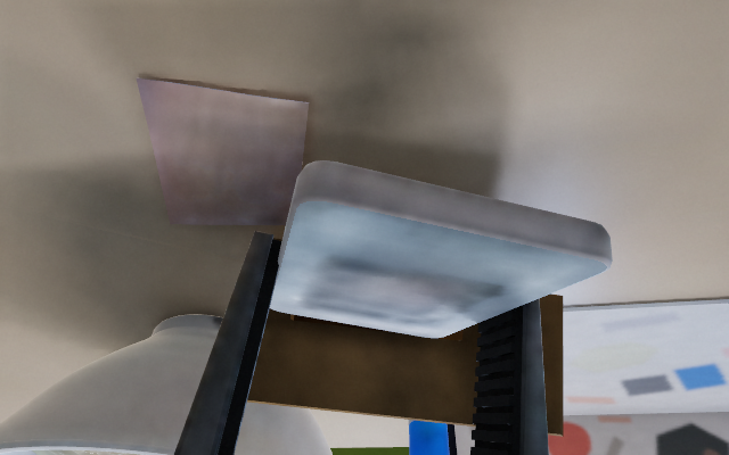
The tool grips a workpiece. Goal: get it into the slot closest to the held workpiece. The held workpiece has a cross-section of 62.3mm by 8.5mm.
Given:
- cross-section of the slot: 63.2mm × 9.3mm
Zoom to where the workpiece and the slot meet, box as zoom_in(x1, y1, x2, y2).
zoom_in(150, 100, 500, 450)
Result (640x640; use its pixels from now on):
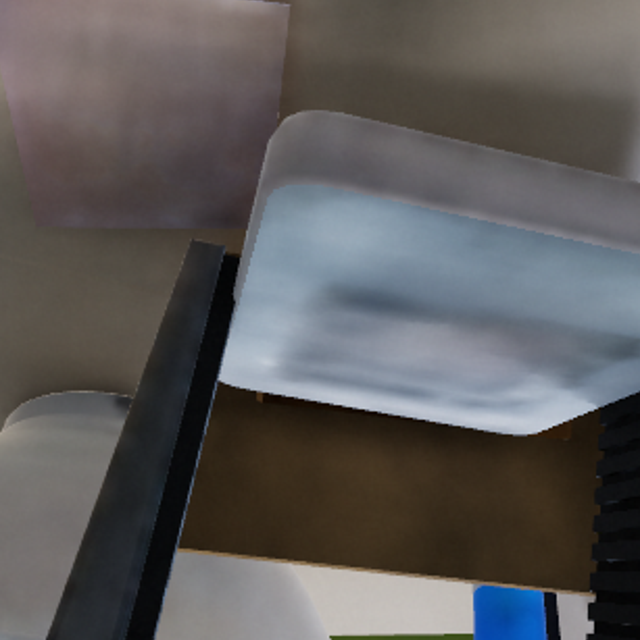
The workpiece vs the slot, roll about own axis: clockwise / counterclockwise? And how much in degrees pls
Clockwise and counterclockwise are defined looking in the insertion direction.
clockwise, 2°
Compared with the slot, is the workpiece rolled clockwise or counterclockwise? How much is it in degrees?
clockwise, 2°
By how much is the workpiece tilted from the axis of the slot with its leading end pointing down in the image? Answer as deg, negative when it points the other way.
7
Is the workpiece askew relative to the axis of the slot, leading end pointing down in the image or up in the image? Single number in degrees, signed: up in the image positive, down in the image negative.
-7
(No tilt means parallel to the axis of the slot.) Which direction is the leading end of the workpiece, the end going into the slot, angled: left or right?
left
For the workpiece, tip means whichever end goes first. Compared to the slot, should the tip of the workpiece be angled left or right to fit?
Right.
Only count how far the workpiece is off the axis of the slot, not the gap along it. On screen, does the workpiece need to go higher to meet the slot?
No
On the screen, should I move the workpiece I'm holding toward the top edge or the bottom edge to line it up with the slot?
bottom
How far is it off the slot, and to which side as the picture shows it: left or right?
8.6 mm to the left
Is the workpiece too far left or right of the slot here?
left
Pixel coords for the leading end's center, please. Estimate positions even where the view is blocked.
(377, 391)
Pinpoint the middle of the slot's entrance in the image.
(417, 397)
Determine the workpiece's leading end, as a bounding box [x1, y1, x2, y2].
[222, 344, 519, 437]
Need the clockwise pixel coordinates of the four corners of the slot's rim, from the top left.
(262, 353), (573, 393), (571, 440), (255, 401)
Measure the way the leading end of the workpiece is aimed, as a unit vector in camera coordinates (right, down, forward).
[-0.24, 0.36, 0.90]
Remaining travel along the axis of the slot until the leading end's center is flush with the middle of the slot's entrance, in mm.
Unclear from nearly end-on: probably 0 to 18 mm. A look from the side would settle it.
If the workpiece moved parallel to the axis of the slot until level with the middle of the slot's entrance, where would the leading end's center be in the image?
(374, 393)
